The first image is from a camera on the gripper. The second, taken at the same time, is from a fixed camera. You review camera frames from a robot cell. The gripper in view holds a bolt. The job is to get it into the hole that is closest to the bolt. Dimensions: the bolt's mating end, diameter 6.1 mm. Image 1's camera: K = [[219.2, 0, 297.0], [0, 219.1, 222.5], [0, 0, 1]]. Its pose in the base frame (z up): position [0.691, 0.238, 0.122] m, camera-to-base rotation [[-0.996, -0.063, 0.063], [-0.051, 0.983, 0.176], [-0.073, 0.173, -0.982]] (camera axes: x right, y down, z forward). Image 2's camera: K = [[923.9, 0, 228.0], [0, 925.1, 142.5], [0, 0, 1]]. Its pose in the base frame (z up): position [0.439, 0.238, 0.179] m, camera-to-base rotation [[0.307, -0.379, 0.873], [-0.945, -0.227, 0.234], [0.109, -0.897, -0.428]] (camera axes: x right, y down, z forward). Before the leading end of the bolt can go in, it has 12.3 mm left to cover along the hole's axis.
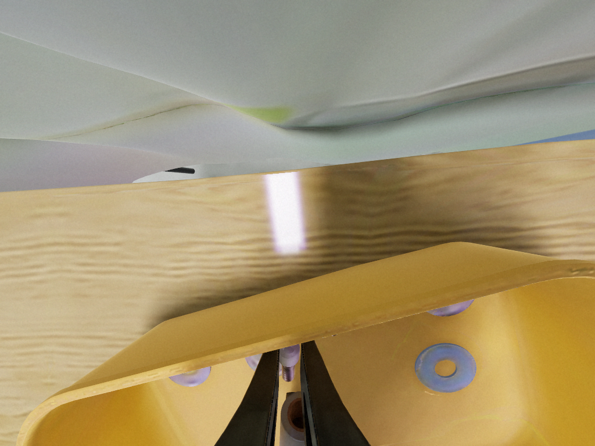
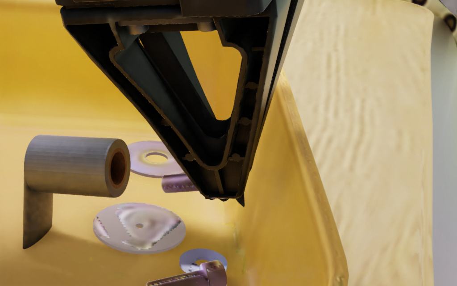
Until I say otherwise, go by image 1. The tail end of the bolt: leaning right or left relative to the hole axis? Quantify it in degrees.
1° left
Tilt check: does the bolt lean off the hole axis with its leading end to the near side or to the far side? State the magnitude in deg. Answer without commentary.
8° to the far side
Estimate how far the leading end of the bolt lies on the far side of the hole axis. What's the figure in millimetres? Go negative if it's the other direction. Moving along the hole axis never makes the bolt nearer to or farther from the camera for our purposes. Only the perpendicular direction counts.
8.5
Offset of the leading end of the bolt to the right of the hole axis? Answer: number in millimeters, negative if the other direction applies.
-7.6
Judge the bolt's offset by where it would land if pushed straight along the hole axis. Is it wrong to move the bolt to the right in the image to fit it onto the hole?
No
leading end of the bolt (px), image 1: [288, 375]
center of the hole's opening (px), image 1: [301, 413]
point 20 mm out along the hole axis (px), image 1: [304, 385]
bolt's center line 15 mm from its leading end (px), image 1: [288, 357]
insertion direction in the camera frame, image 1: [-0.05, 0.93, 0.37]
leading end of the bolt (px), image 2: [164, 184]
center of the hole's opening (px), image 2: [118, 168]
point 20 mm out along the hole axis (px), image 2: [174, 171]
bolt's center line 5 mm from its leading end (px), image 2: [178, 183]
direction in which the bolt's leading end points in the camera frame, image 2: [-0.93, 0.08, 0.37]
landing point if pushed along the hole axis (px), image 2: [130, 181]
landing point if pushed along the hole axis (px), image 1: [287, 391]
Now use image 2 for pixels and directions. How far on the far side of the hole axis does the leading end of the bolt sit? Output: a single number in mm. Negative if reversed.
10.6
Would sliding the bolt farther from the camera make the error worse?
Yes
